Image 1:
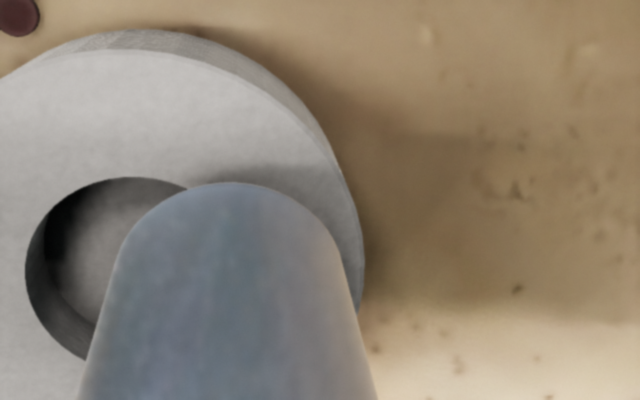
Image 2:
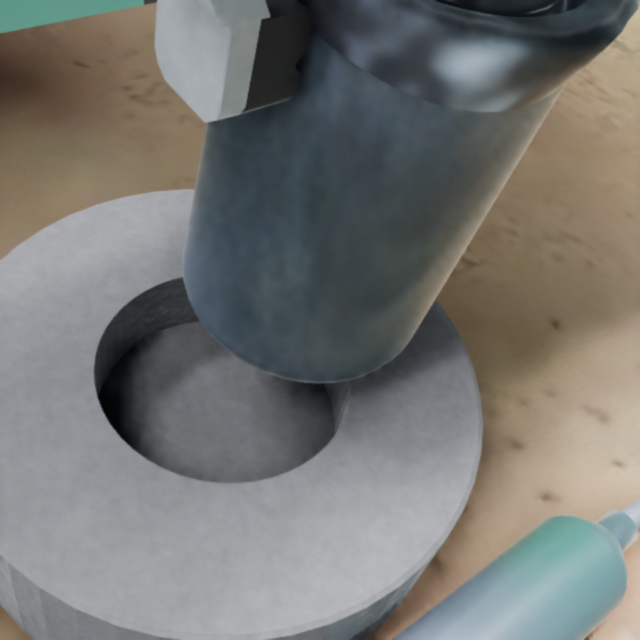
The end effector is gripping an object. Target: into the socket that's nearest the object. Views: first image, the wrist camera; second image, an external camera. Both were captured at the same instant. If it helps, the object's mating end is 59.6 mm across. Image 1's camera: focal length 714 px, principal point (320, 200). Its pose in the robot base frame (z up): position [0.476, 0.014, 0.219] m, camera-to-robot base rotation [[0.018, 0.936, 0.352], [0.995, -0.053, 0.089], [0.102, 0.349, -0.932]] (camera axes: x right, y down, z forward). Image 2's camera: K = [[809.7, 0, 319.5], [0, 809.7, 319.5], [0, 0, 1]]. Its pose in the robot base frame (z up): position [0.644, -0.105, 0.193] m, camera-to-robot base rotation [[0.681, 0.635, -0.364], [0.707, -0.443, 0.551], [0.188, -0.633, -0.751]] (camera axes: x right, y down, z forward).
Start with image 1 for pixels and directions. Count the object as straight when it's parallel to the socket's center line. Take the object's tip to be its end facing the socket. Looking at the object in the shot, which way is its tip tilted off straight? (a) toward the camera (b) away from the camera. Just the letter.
a
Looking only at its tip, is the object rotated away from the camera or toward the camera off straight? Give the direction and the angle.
Toward the camera, 4.9°
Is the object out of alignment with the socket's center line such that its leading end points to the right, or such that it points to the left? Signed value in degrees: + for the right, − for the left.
-1.4
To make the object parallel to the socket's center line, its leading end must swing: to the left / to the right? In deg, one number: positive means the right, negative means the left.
1.4
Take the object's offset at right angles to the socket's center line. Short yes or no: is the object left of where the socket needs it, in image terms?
No
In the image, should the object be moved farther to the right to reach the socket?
No
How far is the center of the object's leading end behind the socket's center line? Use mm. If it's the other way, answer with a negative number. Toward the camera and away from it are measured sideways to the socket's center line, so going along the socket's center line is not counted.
-9.3
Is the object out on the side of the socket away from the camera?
No
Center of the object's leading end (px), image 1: (230, 279)
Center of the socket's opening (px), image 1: (138, 280)
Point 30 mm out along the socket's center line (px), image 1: (122, 337)
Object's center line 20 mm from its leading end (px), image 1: (230, 323)
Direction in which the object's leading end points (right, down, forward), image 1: [-0.11, -0.43, 0.90]
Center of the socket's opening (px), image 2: (226, 368)
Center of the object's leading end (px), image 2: (301, 285)
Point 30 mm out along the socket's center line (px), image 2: (241, 284)
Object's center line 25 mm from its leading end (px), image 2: (327, 216)
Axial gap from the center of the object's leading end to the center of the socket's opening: 10.2 mm
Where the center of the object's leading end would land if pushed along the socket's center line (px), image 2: (294, 311)
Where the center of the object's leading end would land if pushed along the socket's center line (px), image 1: (231, 263)
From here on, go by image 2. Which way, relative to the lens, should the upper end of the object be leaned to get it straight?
Away from the lens
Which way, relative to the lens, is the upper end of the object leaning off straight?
Toward the lens
